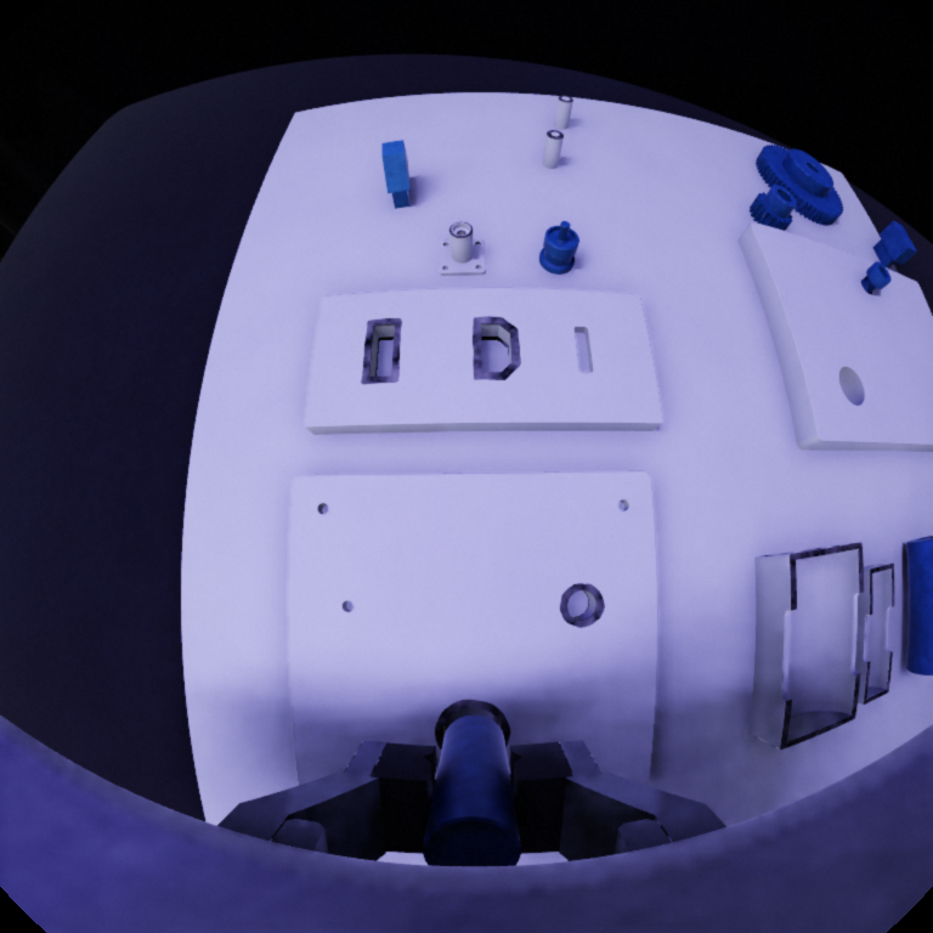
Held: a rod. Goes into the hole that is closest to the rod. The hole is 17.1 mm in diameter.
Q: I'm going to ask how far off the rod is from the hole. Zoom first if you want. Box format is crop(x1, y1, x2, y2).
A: crop(350, 680, 580, 910)
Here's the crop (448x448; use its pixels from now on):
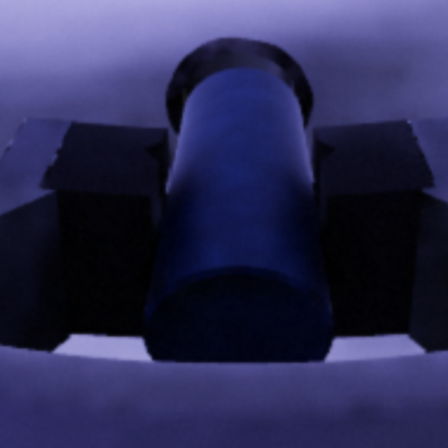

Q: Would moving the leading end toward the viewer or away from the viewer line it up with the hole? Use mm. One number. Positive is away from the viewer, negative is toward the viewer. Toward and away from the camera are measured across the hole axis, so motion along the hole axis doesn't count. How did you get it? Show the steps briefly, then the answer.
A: Leading end at (242,117), hole at (239,104)
Gap along the axis ≈ 13.4 mm
Pushed straight in, it lands at (242,83)
Its miss has a component of 20.3 px toward the viewer
Scale that way ≈ 5.91 px/mm
Offset = 20.3 / 5.91 = 3.4 mm
Final answer: 3.4

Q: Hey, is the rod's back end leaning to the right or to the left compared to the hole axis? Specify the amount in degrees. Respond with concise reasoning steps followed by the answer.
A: Leading end at (242,117)
30 mm back along its center line: (240,230)
If it were straight, that would be at (242,226)
The difference has a component of 1.9 px to the left
At about 10.02 px/mm, that's 1.9 / 10.02 = 0.2 mm
Its back end leans asin(0.2 / 30) = 0° that way
Final answer: 0°
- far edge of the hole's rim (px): (239,153)
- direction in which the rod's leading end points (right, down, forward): [0.02, 0.21, 0.98]
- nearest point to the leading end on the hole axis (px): (239,139)
